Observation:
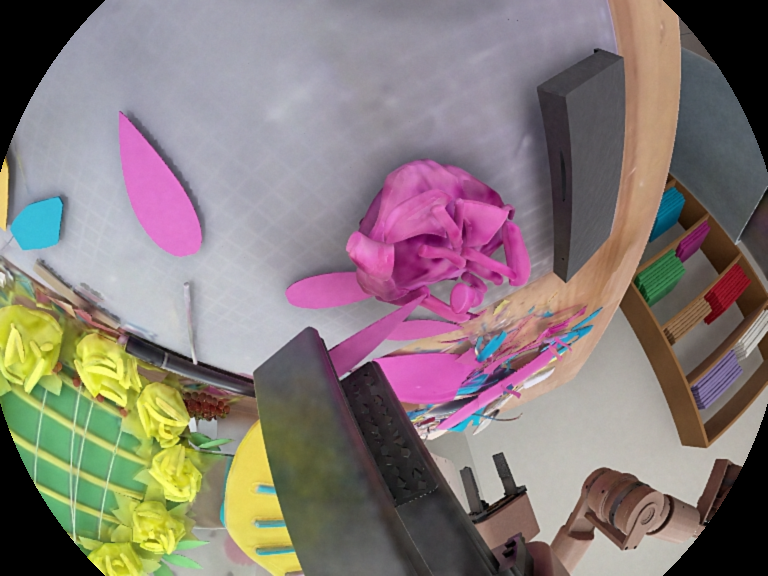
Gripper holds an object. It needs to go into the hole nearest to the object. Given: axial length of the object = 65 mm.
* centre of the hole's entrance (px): [563, 177]
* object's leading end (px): [427, 293]
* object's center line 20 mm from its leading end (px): [375, 334]
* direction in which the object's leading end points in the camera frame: [0.77, -0.63, -0.14]
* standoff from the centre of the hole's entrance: 65.2 mm
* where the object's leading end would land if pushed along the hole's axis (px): [569, 170]
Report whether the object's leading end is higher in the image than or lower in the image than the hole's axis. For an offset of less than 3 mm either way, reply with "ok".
ok
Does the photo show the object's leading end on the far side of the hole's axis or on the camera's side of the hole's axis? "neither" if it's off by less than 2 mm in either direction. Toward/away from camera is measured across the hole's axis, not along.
camera's side
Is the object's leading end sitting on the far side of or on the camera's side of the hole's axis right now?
camera's side
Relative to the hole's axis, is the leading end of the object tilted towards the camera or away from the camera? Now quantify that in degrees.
1.0° towards
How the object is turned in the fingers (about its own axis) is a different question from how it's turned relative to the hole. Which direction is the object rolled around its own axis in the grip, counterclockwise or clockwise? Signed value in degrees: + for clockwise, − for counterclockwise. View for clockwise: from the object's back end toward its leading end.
13.7
